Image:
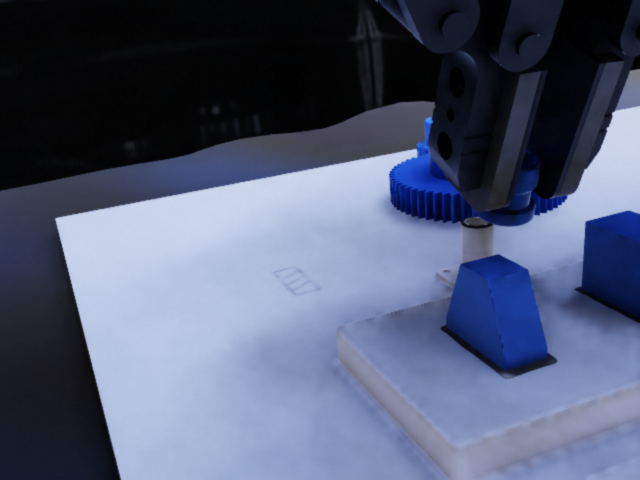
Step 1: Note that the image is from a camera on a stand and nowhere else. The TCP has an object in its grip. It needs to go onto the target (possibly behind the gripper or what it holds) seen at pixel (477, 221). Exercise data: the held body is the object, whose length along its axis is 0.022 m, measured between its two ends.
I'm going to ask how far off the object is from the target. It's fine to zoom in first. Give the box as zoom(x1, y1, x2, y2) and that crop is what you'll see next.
zoom(430, 120, 570, 260)
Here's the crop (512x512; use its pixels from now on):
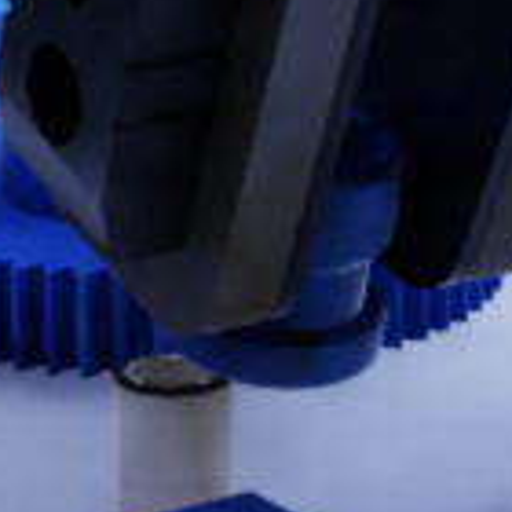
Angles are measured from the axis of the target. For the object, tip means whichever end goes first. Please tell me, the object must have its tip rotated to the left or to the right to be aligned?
To the right.
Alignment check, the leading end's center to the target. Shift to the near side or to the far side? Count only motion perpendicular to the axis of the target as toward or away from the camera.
Far side
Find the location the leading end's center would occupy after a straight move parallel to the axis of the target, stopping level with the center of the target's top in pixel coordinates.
(269, 396)
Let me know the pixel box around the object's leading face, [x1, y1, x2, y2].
[159, 287, 378, 395]
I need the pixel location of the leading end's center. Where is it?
(268, 339)
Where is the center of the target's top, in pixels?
(174, 369)
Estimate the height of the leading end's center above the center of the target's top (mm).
4 mm
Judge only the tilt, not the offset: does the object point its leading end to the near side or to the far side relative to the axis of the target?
Far side
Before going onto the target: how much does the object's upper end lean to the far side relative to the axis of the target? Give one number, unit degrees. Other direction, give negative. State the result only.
-11
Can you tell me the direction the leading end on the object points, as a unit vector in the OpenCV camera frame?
[-0.01, 0.85, 0.53]
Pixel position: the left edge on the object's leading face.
(159, 329)
